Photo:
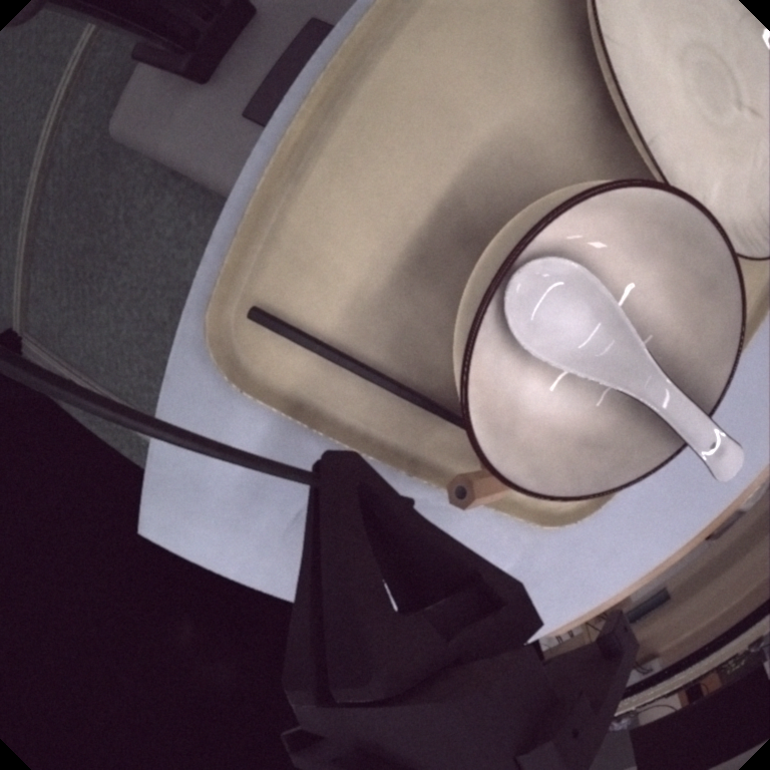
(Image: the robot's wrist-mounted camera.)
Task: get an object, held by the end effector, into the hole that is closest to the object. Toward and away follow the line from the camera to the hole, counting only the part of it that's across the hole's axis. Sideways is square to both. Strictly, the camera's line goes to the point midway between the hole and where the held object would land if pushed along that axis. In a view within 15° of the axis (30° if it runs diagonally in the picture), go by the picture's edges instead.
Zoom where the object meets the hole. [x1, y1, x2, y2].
[400, 450, 510, 560]
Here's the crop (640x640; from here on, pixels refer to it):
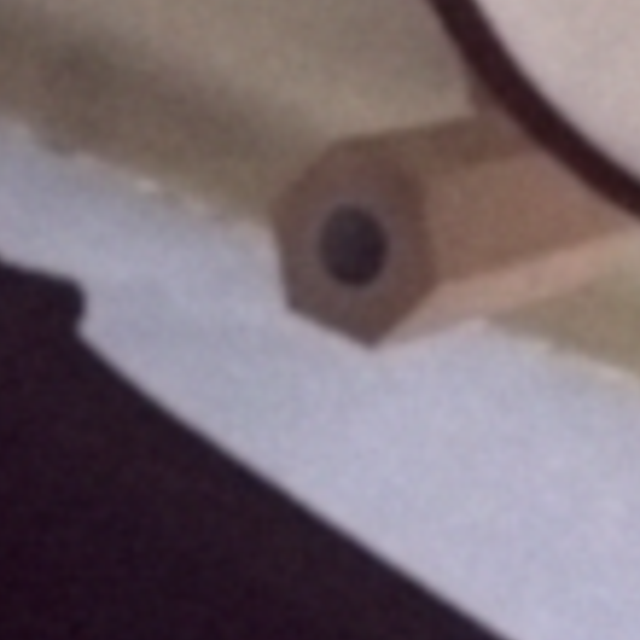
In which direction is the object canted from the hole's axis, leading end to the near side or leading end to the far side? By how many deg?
Can't tell exactly from this view: somewhere between 18.0 degrees to the near side and 24.0 degrees to the far side. A closer look or another angle would help.
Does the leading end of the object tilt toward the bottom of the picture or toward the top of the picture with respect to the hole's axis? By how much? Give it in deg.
Unclear from this view: probably between 3.0 degrees up and 39.0 degrees down. I'd look again from closer, or from another side.
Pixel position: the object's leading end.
[72, 309]
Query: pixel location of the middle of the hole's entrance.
[351, 246]
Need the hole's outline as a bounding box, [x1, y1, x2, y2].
[316, 204, 387, 288]
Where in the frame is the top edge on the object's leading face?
[73, 277]
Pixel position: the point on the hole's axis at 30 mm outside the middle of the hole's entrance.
[102, 303]
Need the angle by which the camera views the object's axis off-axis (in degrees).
49.6 degrees
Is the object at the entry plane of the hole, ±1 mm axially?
no
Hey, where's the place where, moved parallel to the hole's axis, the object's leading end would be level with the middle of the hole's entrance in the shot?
[351, 245]
